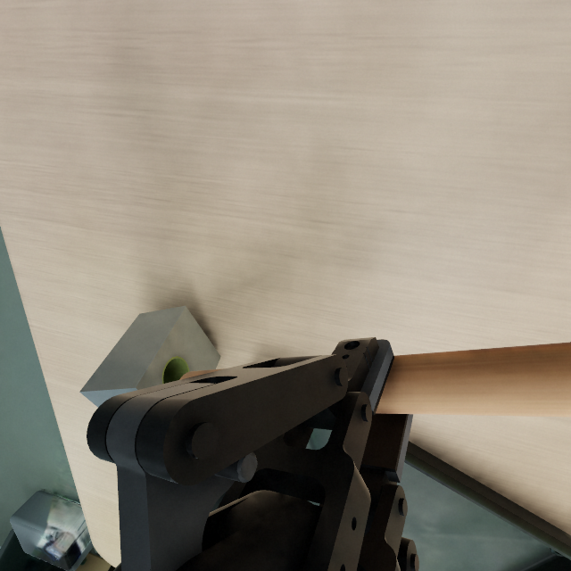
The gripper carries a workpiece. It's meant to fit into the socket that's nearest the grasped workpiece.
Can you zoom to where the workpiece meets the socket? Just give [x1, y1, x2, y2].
[110, 340, 220, 450]
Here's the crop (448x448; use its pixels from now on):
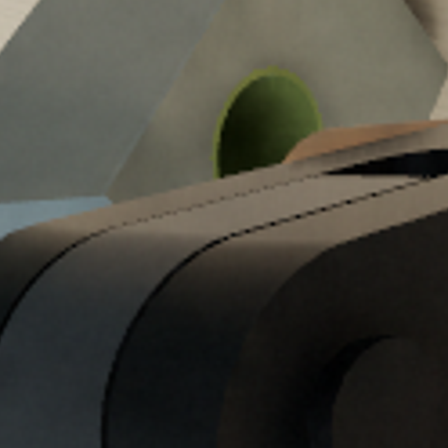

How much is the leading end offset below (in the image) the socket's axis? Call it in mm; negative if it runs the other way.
8.9

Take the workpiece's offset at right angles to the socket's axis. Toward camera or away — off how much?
6.4 mm toward the camera.

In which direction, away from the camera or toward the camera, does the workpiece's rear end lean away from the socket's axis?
Toward

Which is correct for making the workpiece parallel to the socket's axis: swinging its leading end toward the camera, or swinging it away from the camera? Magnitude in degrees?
Toward, 12.1°

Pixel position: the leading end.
(326, 204)

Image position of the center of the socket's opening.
(271, 151)

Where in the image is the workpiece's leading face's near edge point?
(264, 210)

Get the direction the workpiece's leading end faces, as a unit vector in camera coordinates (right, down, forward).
[-0.83, 0.20, 0.52]

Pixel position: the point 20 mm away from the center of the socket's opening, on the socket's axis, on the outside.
(370, 143)

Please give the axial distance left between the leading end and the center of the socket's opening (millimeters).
16.5 mm

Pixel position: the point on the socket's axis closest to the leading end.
(352, 145)
